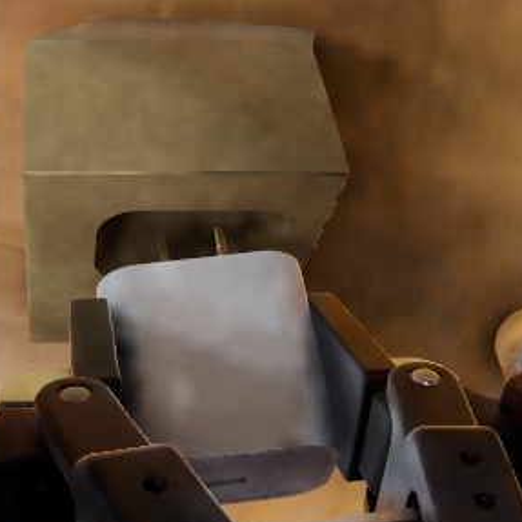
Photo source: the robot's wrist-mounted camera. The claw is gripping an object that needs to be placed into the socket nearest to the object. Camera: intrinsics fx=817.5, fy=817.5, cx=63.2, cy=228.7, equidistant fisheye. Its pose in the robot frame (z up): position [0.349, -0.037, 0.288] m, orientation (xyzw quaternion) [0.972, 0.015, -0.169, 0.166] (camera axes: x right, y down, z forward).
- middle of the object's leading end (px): (190, 233)
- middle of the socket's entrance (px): (190, 247)
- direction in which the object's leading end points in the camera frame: [-0.02, -0.78, 0.62]
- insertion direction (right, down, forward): [-0.02, -0.82, 0.57]

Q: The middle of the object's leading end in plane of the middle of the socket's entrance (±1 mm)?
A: yes
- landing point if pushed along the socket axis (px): (189, 232)

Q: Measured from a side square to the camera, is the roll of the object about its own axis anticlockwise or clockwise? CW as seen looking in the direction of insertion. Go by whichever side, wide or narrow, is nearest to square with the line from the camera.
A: clockwise

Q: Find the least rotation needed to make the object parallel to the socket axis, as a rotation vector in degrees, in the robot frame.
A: [3, 0, -1]

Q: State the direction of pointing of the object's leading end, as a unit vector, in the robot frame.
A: [-0.29, 0.54, -0.79]

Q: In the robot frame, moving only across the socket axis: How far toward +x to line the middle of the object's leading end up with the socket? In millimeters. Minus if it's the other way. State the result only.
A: -0.4

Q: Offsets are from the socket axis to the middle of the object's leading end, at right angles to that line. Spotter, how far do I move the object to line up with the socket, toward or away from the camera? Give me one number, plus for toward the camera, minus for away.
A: -6.3 mm

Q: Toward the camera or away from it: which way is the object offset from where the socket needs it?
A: Toward

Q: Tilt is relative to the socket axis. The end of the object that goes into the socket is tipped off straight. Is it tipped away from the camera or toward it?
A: away

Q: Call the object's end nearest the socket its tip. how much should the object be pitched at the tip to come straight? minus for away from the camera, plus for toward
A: +3°

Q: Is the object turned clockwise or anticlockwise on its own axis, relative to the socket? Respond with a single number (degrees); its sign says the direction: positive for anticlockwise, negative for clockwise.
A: 9

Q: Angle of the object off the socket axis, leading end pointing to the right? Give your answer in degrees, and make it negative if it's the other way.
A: -1

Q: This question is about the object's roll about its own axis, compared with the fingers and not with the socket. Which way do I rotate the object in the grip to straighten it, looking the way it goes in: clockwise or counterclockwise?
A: clockwise

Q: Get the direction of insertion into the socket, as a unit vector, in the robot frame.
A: [-0.27, 0.59, -0.76]
